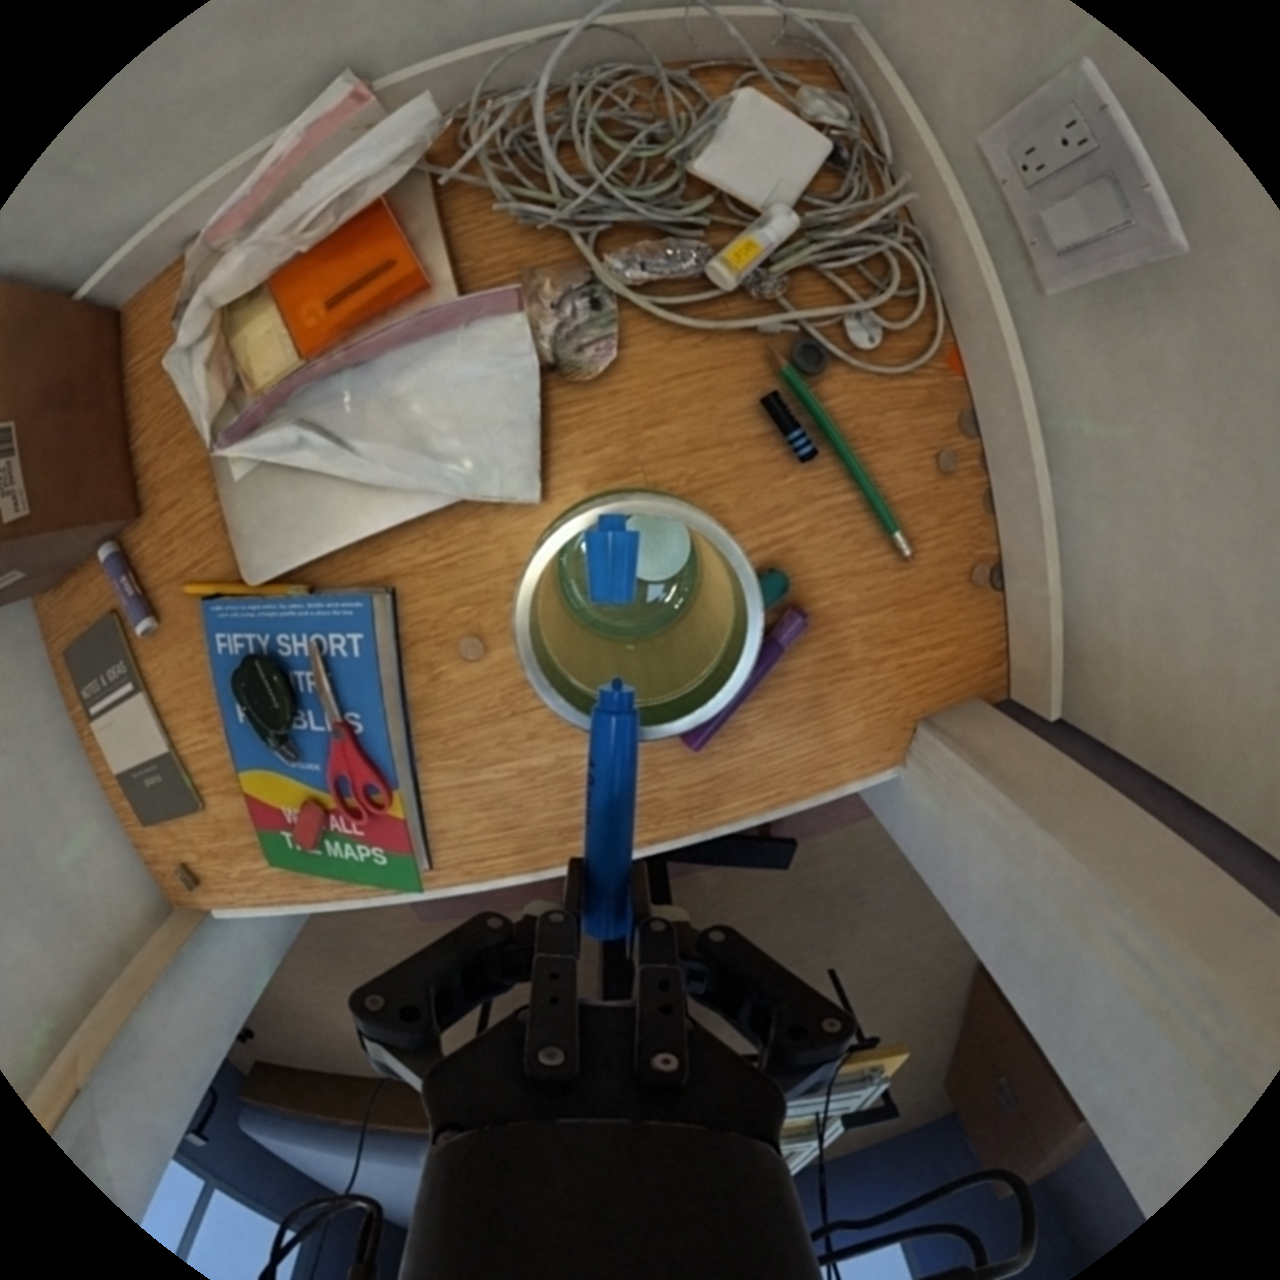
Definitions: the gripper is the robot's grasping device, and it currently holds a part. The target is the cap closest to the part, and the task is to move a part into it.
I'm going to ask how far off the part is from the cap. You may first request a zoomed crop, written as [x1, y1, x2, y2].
[480, 560, 760, 840]
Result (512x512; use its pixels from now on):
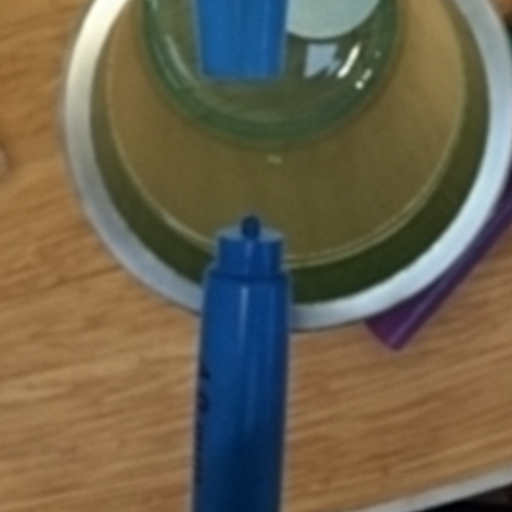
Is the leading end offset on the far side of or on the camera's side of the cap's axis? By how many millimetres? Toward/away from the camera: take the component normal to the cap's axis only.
Unclear from this view: probably between 4.0 mm to the camera's side and 8.0 mm to the far side. A closer look or another angle would help.
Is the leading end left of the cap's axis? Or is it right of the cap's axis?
Right
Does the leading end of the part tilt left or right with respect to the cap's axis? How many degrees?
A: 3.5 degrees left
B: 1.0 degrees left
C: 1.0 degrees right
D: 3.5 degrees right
D
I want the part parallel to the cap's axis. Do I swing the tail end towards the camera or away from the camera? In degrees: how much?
Away, 3.9 degrees
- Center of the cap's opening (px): (241, 74)
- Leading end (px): (251, 214)
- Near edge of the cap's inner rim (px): (241, 78)
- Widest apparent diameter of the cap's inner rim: 74 px
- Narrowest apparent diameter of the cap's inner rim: 9 px
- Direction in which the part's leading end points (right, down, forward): [0.06, -0.99, -0.12]
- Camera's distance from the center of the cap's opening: 16.9 cm
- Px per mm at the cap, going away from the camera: 0.7
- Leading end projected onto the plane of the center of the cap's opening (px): (251, 72)
